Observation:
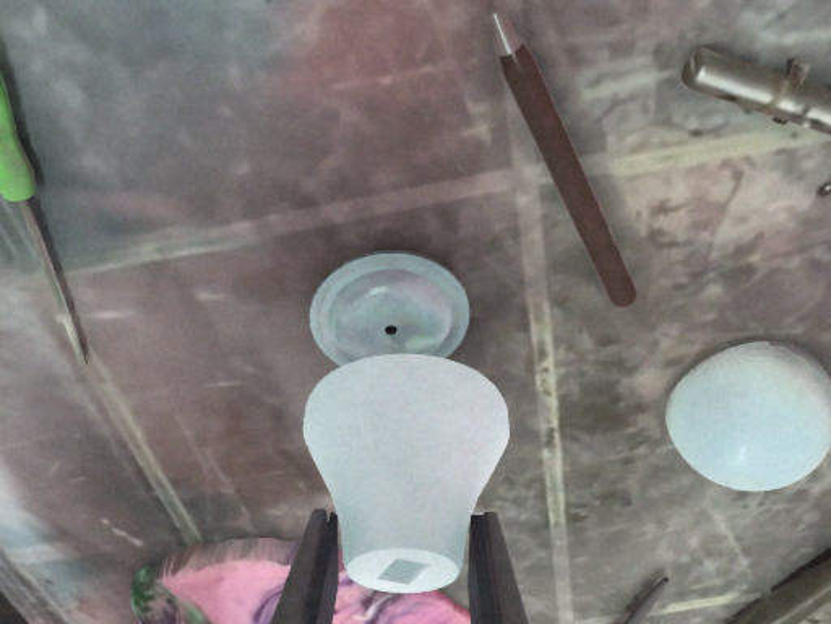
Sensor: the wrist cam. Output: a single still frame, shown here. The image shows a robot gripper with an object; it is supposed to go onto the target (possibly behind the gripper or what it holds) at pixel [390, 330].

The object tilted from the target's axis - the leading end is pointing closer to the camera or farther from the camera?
closer
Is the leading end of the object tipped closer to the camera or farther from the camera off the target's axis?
closer
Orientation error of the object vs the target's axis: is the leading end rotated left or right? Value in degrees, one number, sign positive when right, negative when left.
5
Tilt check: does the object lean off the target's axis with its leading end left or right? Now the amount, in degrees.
right, 5°
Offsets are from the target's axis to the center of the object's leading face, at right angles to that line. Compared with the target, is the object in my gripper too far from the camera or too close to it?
It's too far from the camera.
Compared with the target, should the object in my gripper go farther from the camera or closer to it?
It should go closer to the camera.
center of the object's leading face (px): (406, 413)
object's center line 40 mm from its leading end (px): (403, 545)
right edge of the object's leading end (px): (506, 412)
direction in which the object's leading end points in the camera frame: [0.01, -0.76, 0.65]
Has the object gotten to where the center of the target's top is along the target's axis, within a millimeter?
no
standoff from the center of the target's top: 28.5 mm
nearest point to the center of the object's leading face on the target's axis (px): (395, 395)
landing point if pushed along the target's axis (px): (401, 348)
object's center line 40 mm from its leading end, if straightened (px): (416, 529)
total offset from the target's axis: 8.1 mm
